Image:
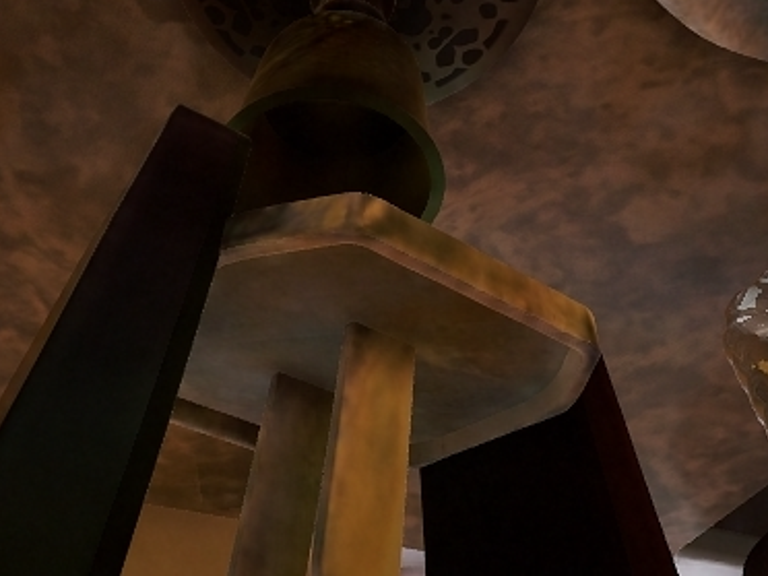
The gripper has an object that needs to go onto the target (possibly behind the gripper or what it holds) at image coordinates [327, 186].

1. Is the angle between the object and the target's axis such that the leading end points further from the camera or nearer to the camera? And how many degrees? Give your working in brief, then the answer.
If it were straight, the object would be seen about 55° from end-on
It's seen about 64° from end-on
Its tail end leans 64 - 55 = 9° further from the camera, so its leading end points nearer to the camera
So: 9° nearer

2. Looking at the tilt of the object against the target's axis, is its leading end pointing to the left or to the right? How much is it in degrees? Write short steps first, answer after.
Leading end at [342, 346]
10 mm back along its center line: [322, 473]
If it were straight, that would be at [333, 464]
The difference has a component of 9.4 px to the left
At about 13.11 px/mm, that's 9.4 / 13.11 = 0.7 mm
Its tail end leans asin(0.7 / 10) = 4° that way, so its leading end points to the right
So: 4° right

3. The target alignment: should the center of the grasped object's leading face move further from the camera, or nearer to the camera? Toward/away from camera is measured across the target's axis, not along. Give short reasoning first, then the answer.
Leading end at [342, 346], target at [327, 186]
Gap along the axis ≈ 23.7 mm
Pushed straight on, it lands at [355, 175]
Its miss has a component of 13.1 px nearer to the camera
Scale that way ≈ 6.21 px/mm
Offset = 13.1 / 6.21 = 2.1 mm
So: further
